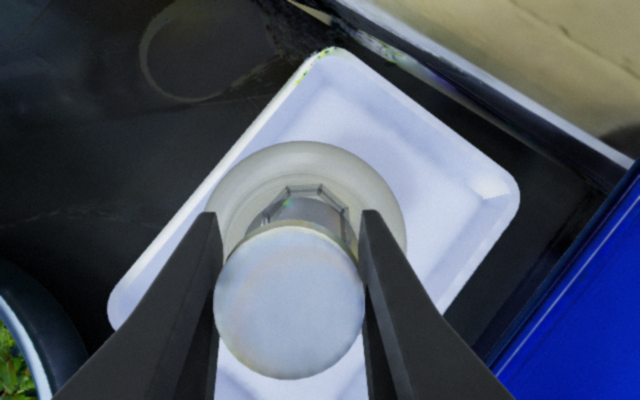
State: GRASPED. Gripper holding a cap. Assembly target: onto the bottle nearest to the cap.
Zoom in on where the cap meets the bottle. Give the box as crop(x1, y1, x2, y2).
crop(100, 80, 420, 400)
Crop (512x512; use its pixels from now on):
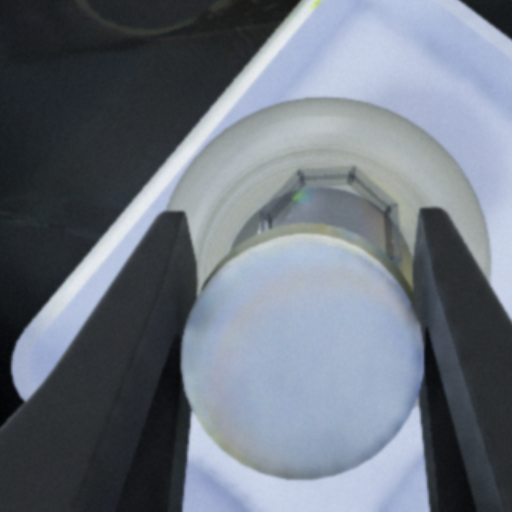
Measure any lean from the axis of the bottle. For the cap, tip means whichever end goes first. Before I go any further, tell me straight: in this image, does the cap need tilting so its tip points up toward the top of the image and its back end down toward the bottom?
No
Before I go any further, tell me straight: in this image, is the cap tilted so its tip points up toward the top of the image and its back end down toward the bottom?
Yes
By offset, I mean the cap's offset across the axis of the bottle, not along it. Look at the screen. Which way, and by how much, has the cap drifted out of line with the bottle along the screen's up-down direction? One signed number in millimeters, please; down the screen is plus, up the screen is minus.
+16 mm
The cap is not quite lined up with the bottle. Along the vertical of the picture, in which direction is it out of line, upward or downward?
Downward
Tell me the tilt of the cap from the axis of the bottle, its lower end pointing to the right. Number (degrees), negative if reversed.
1.1
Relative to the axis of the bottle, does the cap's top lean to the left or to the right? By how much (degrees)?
left, 1.1 degrees
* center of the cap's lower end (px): (306, 338)
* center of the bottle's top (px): (330, 235)
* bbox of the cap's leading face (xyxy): [191, 223, 421, 454]
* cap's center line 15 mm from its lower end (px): (303, 355)
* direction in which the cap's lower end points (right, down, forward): [-0.02, 0.03, 1.00]
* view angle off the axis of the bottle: 4.8 degrees
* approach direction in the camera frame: [-0.04, 0.13, 0.99]
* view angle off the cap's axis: 8.3 degrees
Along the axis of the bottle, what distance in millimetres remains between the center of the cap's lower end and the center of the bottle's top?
Can't tell exactly when looking along the axis: about 19 to 34 mm. A look from the side would help.
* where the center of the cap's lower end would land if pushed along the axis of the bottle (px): (308, 333)
